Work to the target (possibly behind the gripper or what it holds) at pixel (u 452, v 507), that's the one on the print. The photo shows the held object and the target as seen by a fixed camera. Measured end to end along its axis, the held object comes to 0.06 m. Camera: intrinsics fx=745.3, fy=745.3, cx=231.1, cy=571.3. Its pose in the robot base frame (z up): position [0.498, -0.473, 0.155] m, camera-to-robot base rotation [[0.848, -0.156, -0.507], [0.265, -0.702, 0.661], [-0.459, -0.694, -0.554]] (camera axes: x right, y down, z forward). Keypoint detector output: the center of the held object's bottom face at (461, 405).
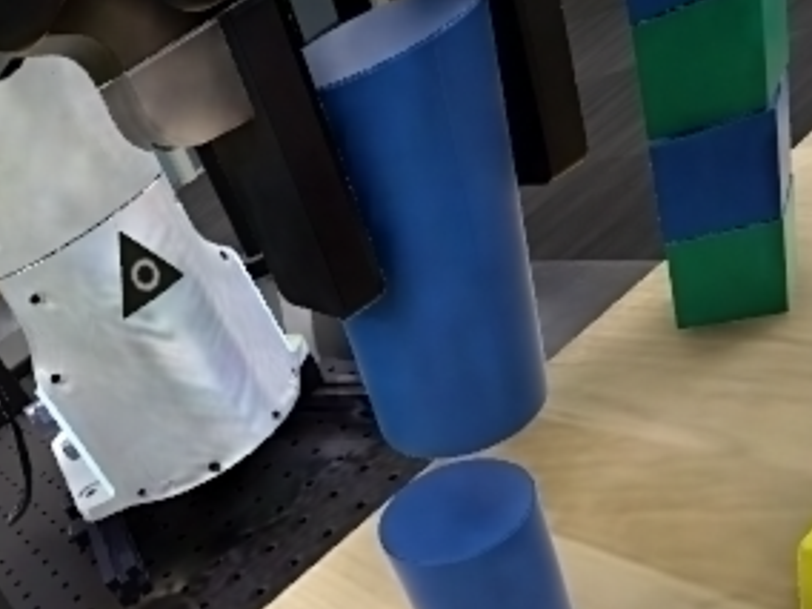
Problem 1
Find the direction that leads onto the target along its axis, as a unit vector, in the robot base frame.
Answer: [0.00, 0.00, -1.00]
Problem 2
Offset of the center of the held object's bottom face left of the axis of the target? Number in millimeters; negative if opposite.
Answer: -7.6
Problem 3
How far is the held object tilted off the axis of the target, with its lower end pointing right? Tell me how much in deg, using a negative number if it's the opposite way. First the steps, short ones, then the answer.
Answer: Lower end at (461, 405)
50 mm back along its center line: (386, 115)
If it were straight, that would be at (360, 119)
The difference has a component of 25.4 px right
At about 7.75 px/mm, that's 25.4 / 7.75 = 3.3 mm
Its rear end leans asin(3.3 / 50) = 4° that way, so its lower end points left
Final answer: -4
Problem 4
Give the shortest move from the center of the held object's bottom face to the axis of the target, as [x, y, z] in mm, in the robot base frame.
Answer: [-5.1, -10.1, 0.0]
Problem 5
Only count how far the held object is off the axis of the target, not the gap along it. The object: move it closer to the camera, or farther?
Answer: Closer
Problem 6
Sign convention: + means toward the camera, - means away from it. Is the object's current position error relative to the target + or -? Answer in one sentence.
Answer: The error is -.
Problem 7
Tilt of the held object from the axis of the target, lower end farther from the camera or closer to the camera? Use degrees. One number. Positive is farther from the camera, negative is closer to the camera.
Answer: 5
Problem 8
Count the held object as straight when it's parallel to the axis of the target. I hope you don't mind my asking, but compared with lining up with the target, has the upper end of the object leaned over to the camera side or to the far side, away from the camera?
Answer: Camera side
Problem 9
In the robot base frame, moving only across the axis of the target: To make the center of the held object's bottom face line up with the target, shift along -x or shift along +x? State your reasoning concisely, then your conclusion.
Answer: Move right ≈ -7.6 mm, along [0.97, 0.26, 0.00]
Move farther from the camera ≈ -8.4 mm, along [-0.26, 0.97, 0.00]
x: -7.6 × 0.97 + -8.4 × -0.26 = -5.2 mm
Final answer: -x
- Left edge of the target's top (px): (376, 535)
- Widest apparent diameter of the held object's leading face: 173 px
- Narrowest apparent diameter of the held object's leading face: 96 px
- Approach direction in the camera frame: [0.46, 0.69, 0.55]
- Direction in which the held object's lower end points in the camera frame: [0.40, 0.65, 0.64]
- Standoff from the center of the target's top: 14.7 mm
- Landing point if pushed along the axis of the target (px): (483, 468)
